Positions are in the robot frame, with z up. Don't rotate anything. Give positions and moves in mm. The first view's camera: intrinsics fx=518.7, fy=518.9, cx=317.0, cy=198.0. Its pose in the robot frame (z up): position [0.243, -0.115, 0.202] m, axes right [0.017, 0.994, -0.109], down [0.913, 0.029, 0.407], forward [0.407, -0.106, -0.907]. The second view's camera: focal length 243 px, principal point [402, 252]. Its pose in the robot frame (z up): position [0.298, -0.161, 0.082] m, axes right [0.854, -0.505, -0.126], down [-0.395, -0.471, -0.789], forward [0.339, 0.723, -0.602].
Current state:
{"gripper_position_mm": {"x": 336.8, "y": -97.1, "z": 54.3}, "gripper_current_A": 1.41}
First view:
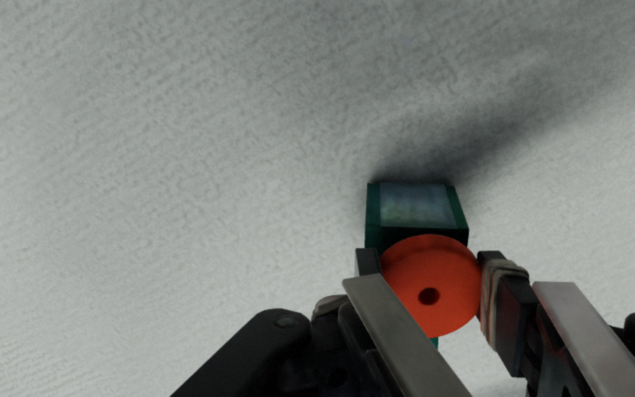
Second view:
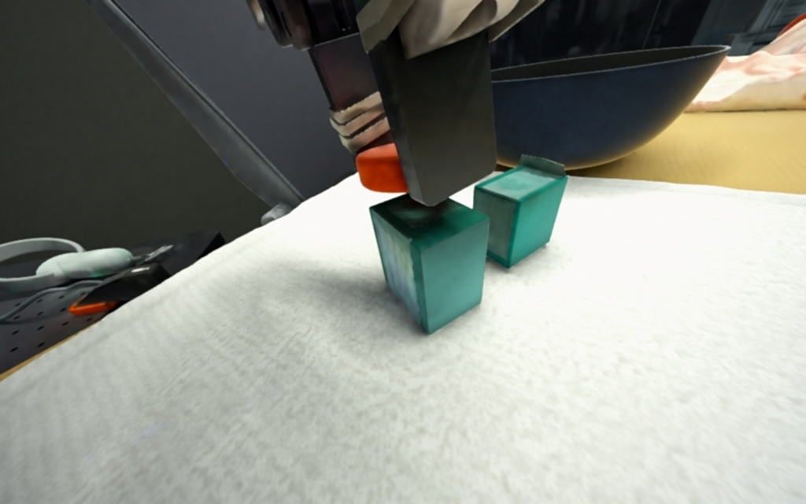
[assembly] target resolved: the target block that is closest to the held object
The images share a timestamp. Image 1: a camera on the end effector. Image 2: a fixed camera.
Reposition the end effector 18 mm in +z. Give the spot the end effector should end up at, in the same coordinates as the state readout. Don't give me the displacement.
{"x": 336.8, "y": -97.1, "z": 72.3}
